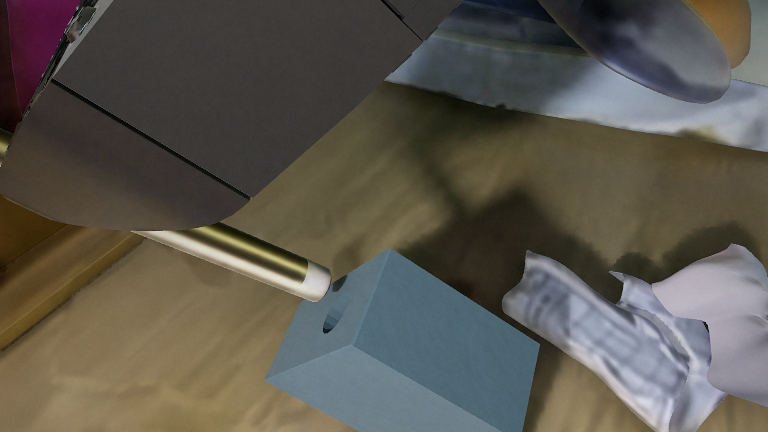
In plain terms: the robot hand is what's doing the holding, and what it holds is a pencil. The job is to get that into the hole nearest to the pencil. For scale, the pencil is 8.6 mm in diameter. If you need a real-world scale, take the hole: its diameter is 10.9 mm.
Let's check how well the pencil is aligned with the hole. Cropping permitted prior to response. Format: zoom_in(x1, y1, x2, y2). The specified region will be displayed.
zoom_in(190, 220, 350, 380)
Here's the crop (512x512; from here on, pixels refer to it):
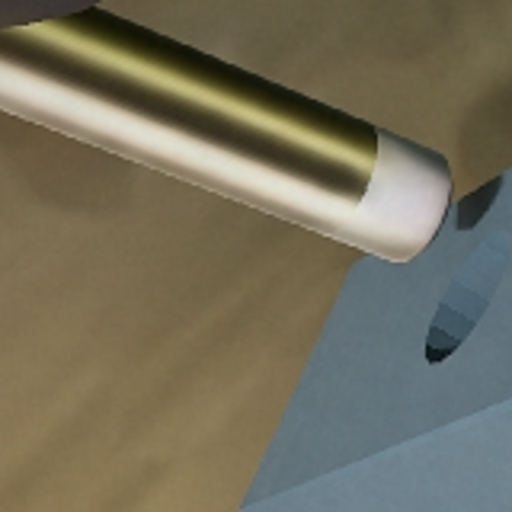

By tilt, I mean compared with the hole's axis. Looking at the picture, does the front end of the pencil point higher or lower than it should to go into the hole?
higher

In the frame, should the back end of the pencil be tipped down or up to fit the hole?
up

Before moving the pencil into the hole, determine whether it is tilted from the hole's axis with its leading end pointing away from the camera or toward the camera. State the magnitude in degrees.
away, 12.1°

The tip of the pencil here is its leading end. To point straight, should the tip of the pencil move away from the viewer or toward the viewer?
toward

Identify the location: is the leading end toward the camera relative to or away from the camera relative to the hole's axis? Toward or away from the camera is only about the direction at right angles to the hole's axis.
away

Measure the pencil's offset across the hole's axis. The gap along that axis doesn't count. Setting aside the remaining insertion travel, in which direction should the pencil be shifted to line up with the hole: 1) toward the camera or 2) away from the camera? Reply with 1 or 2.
1
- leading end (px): [425, 210]
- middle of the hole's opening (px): [467, 296]
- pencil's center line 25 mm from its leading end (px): [116, 84]
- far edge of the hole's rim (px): [449, 284]
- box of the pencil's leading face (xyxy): [393, 155, 459, 266]
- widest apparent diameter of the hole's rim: 152 px
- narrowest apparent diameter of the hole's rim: 44 px
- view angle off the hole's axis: 73.0°
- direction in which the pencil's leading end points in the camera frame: [0.78, 0.39, 0.49]
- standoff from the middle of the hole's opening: 0.0049 m
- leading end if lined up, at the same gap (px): [410, 262]
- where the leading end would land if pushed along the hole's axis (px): [480, 243]
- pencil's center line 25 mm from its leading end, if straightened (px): [128, 32]
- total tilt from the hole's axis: 14.4°
